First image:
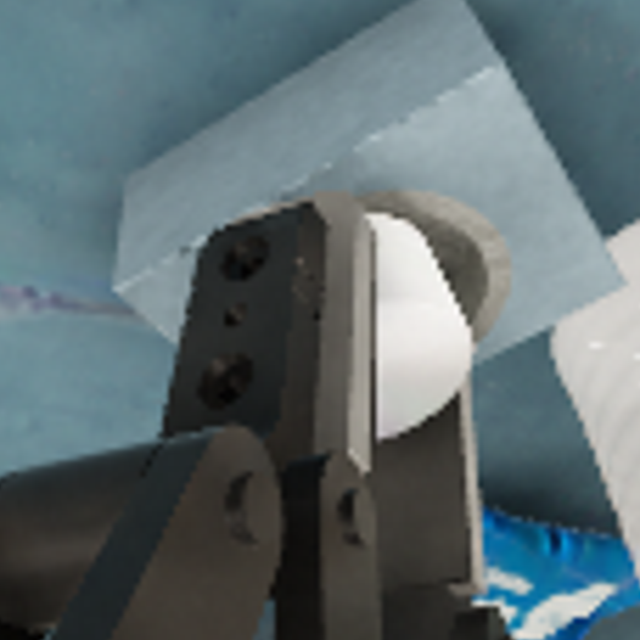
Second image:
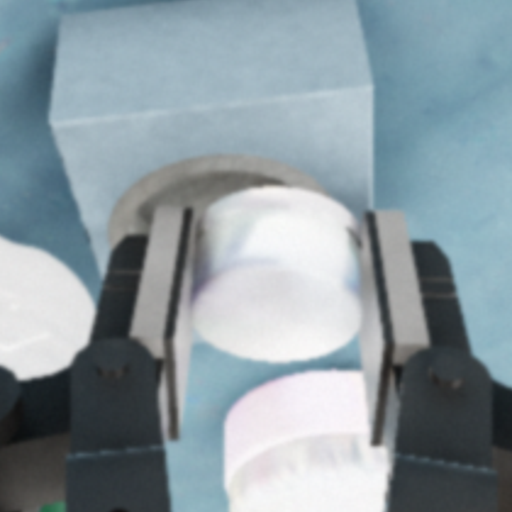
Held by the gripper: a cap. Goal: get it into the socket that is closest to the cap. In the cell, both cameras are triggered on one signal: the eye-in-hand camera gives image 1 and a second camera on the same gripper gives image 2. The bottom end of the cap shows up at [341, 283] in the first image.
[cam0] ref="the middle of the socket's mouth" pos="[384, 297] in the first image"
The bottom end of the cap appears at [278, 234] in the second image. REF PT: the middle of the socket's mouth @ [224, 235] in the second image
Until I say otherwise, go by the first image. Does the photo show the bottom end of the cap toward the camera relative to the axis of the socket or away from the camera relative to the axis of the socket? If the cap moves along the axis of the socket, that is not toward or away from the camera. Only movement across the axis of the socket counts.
toward
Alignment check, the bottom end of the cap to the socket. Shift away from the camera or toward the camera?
away
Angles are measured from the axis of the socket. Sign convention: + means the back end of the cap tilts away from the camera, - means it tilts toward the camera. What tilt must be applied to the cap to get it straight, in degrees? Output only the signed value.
-5
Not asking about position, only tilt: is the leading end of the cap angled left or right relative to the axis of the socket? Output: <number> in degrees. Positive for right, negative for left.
-4
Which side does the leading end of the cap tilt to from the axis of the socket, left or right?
left
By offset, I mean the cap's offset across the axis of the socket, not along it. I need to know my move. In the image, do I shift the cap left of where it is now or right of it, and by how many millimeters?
Right of it, 6 mm
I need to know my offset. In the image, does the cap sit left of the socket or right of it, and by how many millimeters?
Left of it, 6 mm
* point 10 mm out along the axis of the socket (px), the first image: [396, 342]
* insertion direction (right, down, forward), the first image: [-0.16, -0.57, 0.80]
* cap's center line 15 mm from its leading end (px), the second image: [275, 301]
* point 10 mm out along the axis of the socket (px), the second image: [226, 276]
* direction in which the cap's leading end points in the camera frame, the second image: [0.07, -0.80, 0.60]
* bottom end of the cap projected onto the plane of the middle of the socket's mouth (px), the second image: [276, 220]
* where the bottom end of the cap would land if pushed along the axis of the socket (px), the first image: [338, 268]
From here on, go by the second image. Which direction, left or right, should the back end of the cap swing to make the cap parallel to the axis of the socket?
right
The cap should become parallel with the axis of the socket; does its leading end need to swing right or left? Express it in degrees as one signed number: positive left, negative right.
6
